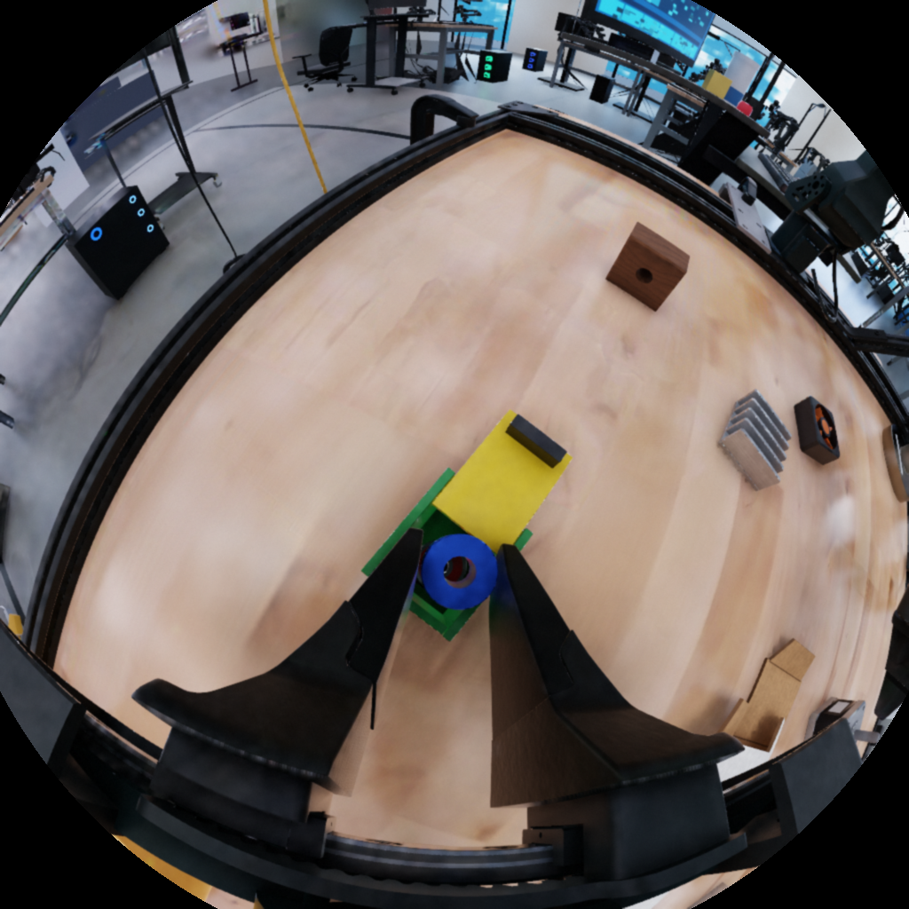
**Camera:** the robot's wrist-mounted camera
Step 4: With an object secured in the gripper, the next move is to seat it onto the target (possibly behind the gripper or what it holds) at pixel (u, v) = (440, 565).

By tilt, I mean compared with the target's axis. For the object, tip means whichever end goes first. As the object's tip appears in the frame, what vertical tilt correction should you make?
Tip tilted down

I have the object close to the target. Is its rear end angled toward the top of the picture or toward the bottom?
Bottom

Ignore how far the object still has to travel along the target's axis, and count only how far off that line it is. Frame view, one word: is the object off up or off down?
down

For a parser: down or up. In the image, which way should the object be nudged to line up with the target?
up

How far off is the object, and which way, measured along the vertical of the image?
0.8 mm toward the bottom

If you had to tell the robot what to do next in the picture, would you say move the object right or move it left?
I'd say move it left.
